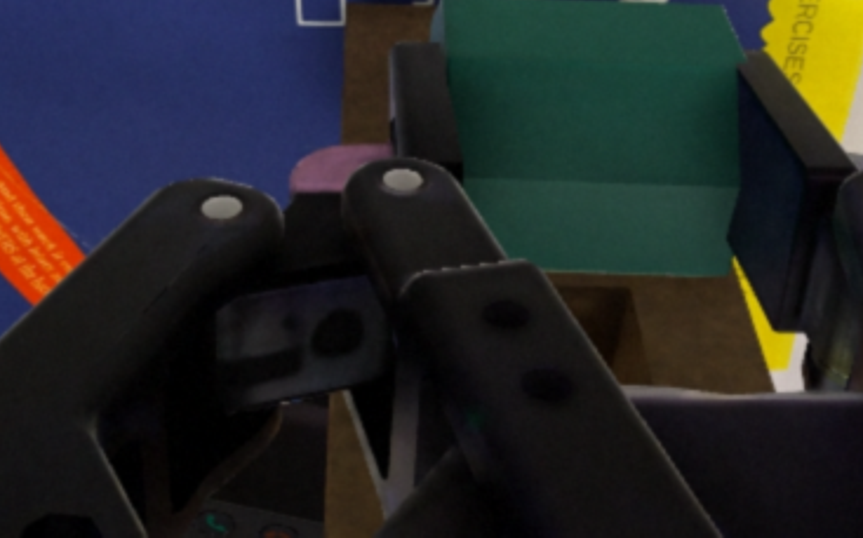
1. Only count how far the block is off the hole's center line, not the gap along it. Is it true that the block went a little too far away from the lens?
Yes
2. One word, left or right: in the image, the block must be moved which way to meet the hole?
left
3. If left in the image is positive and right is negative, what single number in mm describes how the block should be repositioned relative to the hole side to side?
+1.8 mm
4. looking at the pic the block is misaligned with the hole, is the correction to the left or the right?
to the left
